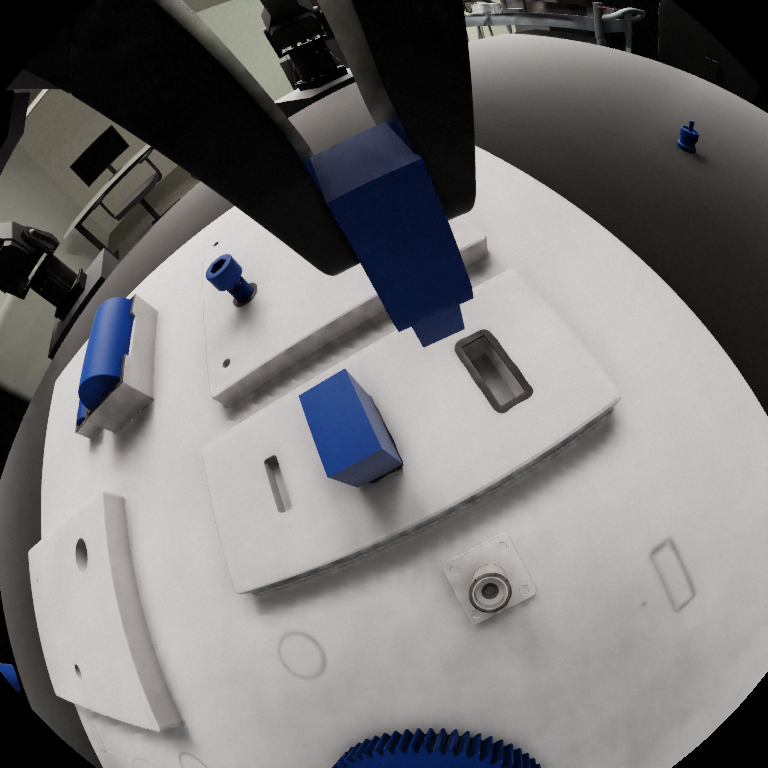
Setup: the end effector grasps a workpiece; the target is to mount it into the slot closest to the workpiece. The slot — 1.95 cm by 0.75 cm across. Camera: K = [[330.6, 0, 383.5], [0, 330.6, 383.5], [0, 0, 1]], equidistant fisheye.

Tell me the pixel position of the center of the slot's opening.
(492, 368)

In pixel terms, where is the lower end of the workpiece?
(421, 291)

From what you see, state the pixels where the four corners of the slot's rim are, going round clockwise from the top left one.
(460, 347), (484, 334), (526, 391), (500, 406)

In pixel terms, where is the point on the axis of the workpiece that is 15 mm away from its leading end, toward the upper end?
(393, 228)

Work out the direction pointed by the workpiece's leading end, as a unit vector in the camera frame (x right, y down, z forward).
[0.31, 0.27, 0.91]

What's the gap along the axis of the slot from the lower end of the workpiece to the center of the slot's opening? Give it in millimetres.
35.9 mm

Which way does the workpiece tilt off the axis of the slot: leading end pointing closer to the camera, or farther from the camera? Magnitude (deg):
8 deg farther

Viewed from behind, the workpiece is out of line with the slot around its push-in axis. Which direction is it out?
Clockwise

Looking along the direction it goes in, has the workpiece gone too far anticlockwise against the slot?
No

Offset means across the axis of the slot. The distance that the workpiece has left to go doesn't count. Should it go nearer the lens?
No

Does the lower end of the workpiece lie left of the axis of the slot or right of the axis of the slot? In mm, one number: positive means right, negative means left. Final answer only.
-11.3

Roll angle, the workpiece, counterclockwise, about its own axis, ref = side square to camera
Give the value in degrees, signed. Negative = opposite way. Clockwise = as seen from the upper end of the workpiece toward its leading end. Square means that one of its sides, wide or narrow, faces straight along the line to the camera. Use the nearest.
+3
